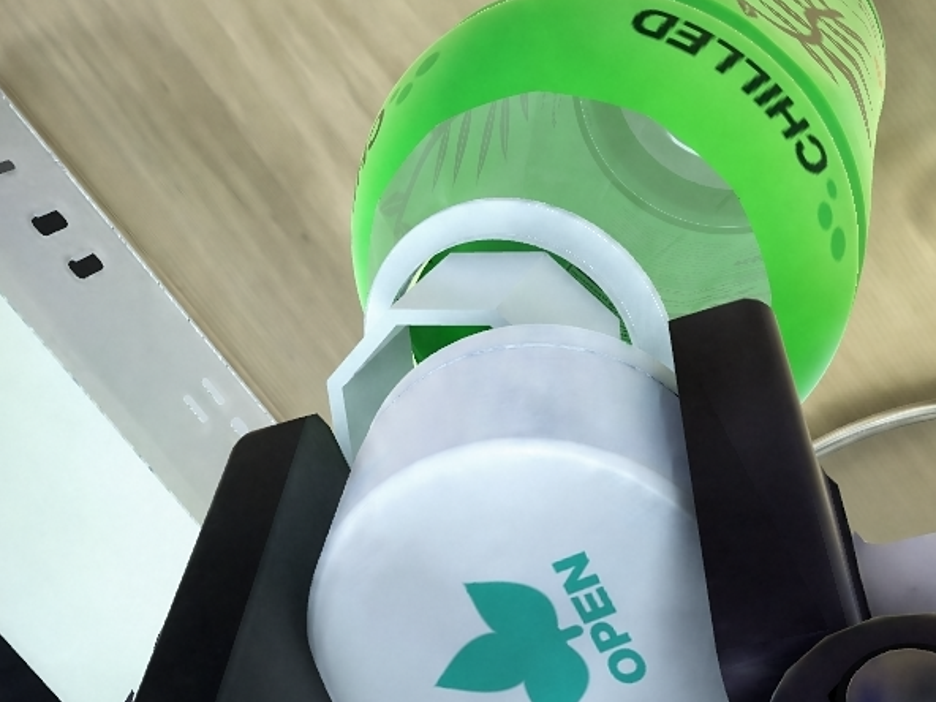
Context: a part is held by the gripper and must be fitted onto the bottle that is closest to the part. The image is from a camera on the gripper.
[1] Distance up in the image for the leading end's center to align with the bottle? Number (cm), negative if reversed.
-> +0.05

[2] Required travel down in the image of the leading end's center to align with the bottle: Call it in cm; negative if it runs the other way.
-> -0.05

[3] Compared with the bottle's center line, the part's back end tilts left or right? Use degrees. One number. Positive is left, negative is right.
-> -12

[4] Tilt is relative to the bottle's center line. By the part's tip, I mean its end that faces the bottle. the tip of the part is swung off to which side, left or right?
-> left
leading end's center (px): x=545, y=496
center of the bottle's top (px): x=456, y=433
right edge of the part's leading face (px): x=734, y=499
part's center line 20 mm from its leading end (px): x=531, y=643
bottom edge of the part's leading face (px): x=545, y=653
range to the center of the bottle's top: 11.2 cm
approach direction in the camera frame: [0.25, -0.36, 0.90]
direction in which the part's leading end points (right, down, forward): [0.04, -0.38, 0.92]
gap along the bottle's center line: 0.83 cm
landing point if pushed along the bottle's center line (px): x=569, y=451
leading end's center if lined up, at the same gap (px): x=424, y=475
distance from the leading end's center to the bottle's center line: 1.02 cm
